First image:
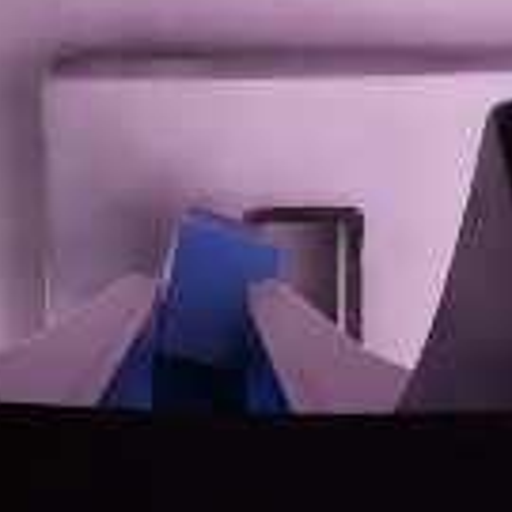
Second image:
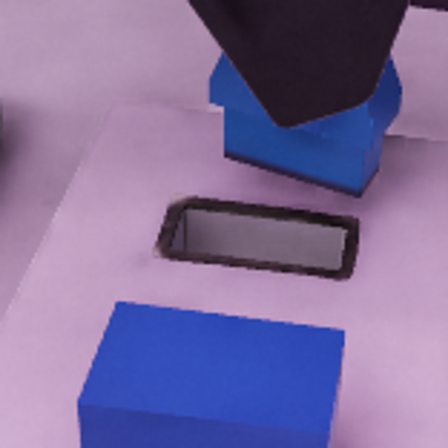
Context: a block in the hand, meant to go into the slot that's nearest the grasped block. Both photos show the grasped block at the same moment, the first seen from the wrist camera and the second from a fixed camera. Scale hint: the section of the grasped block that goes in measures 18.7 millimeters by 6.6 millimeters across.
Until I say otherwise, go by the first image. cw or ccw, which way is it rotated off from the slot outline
cw
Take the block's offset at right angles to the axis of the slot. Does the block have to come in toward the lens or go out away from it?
out
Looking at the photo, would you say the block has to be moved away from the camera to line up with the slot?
Yes
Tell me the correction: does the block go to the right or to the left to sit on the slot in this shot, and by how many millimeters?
To the right, 9.7 millimeters
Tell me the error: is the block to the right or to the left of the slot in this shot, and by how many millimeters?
To the left, 9.7 millimeters
